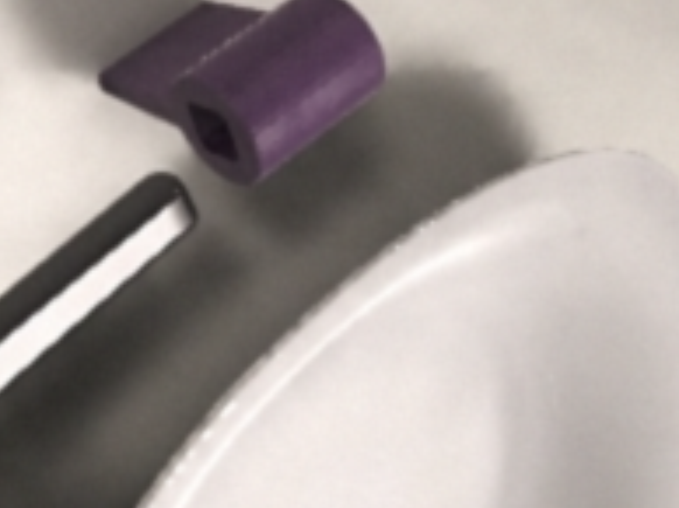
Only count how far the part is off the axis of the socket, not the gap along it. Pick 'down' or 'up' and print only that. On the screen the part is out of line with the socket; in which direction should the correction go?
up
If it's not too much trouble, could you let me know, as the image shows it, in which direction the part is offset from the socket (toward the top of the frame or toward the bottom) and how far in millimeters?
Toward the bottom of the frame, 5 mm
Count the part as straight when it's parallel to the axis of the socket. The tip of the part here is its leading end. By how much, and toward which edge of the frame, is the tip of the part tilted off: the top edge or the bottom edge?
3° toward the top edge
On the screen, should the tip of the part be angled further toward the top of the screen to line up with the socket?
No
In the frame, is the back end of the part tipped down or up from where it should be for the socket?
down
